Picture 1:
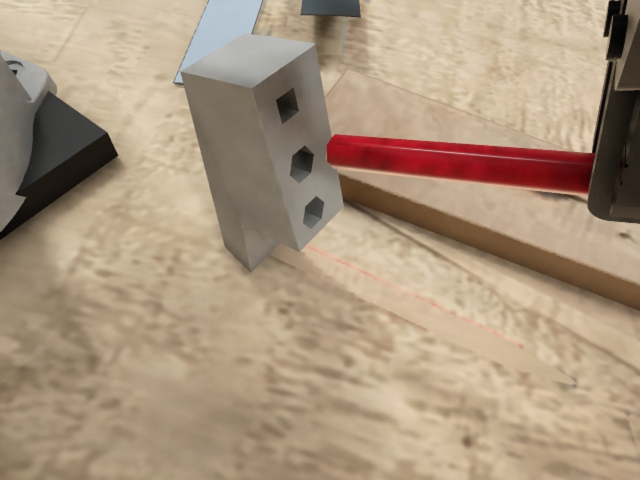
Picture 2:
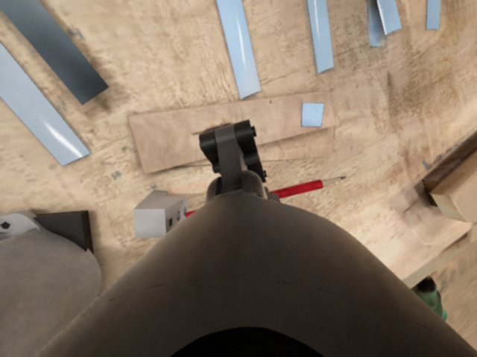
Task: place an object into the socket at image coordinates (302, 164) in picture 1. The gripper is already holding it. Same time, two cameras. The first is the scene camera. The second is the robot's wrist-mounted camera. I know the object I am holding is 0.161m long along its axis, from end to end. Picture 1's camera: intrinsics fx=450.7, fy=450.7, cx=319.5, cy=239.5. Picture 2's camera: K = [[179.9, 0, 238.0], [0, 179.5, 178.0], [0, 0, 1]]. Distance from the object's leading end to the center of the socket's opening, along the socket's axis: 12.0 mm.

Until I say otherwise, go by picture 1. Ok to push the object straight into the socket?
No. Swing the object's rear end 10 degrees down in the image and 9 degrees towards the camera, pivoting on its leading end. Move the object 6.3 mm down in the image and 4.4 mm away from the camera. Then push it straight in.
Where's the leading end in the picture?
(331, 151)
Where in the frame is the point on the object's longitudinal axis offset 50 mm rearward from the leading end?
(518, 169)
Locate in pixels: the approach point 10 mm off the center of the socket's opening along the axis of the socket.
(327, 173)
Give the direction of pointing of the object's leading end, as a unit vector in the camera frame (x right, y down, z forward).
[-0.89, -0.17, 0.42]
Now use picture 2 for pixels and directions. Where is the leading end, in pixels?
(187, 217)
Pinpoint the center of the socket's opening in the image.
(178, 216)
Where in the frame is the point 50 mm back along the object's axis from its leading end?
(233, 205)
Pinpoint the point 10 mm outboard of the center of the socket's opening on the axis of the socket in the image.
(187, 216)
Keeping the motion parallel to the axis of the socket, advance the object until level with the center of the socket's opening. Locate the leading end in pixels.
(175, 217)
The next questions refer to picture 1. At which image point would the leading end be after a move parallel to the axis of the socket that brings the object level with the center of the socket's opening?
(299, 142)
